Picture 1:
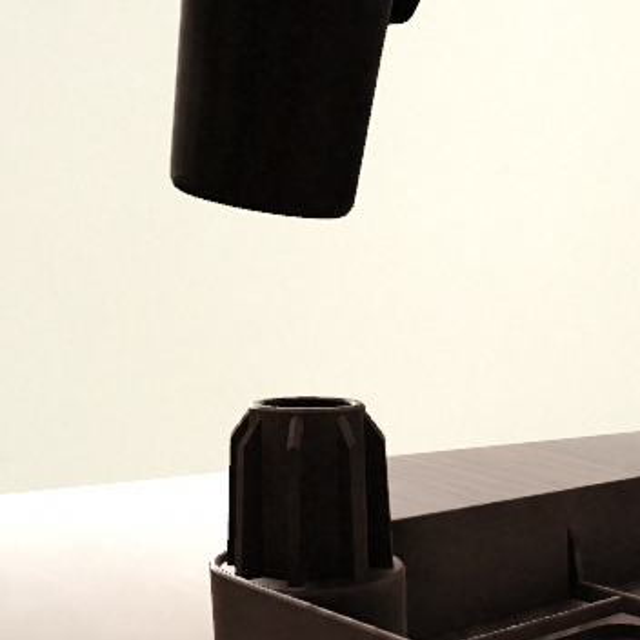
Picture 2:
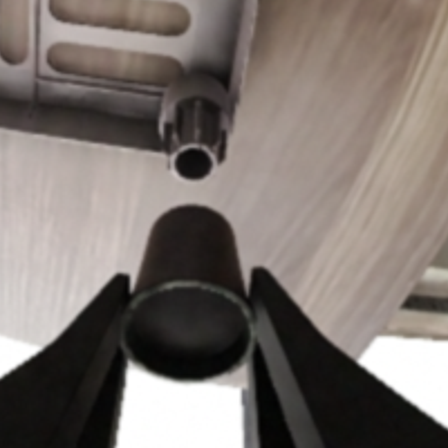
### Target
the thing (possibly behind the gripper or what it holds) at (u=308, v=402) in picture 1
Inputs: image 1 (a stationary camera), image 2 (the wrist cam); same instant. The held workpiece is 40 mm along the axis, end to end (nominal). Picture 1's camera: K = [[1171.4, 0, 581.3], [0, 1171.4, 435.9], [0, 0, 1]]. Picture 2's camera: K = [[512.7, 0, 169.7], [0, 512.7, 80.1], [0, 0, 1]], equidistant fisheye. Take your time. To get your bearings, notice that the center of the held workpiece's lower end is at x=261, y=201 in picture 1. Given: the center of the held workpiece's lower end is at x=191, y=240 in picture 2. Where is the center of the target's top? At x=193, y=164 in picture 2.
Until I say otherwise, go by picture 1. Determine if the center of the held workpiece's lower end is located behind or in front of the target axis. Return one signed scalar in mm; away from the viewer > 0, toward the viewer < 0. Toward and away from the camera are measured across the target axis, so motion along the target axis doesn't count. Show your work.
Picture 1: leading end at x=261, y=201, target at x=308, y=402
Picture 2: leading end at x=191, y=240, target at x=193, y=164
Let g be the gap along the axis, d the offset away from picture 1's camera, and s the offset to the right in picture 1
s ≈ -5.4 mm
In picture 1 it looks 25.4 mm out along the axis: 0.99 g + 0.12 d = 25.4
In picture 2 it looks 0.4 mm across the axis (right is positive): -0.64 d - 0.77 s = 0.4
Solving: g = 24.9 mm, d = 5.9 mm
=> 5.9
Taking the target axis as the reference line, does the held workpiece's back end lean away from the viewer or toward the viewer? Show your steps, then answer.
If it were straight, the held workpiece would be seen about 92° from end-on
It's seen about 83° from end-on
Its back end leans 92 - 83 = 9° toward the viewer, so its leading end points away from the viewer
=> toward
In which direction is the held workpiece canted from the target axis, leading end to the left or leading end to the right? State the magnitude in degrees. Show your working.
Leading end at x=261, y=201
20 mm back along its center line: x=282, y=37
If it were straight, that would be at x=259, y=36
The difference has a component of 23.7 px to the right
At about 8.44 px/mm, that's 23.7 / 8.44 = 2.8 mm
Its back end leans asin(2.8 / 20) = 8° that way, so its leading end points to the left
=> 8 degrees left
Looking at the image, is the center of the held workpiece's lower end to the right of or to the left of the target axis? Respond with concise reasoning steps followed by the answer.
Leading end at x=261, y=201, target at x=308, y=402
Gap along the axis ≈ 24.9 mm
Pushed straight on, it lands at x=265, y=397
Its miss has a component of 43.4 px to the left
Scale that way ≈ 8.07 px/mm
Offset = 43.4 / 8.07 = 5.4 mm
=> left
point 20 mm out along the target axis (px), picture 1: x=306, y=241
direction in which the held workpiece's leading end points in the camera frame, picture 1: [-0.20, 0.94, 0.27]
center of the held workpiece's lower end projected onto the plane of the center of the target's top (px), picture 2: x=193, y=185
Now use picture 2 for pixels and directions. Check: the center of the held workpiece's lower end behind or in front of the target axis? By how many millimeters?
7.9 mm behind
